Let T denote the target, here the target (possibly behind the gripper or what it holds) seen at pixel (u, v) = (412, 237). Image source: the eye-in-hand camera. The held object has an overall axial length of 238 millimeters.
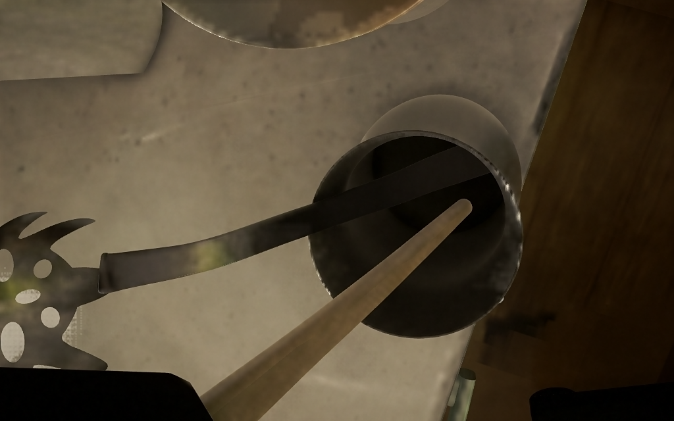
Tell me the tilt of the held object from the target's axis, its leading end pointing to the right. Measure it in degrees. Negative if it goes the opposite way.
6
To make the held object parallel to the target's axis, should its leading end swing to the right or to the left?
Left
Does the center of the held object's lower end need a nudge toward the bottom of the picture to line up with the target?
Yes
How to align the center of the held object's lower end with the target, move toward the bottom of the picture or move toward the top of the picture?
Down
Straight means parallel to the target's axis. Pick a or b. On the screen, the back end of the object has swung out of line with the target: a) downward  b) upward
b
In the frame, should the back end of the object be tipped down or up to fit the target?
down
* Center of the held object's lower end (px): (464, 206)
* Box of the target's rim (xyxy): [310, 132, 520, 335]
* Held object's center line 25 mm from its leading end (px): (453, 216)
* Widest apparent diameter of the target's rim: 211 px
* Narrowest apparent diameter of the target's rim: 201 px
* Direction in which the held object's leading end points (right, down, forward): [0.29, -0.12, 0.95]
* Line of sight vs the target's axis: 16°
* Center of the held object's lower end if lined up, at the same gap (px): (406, 253)
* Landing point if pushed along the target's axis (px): (466, 193)
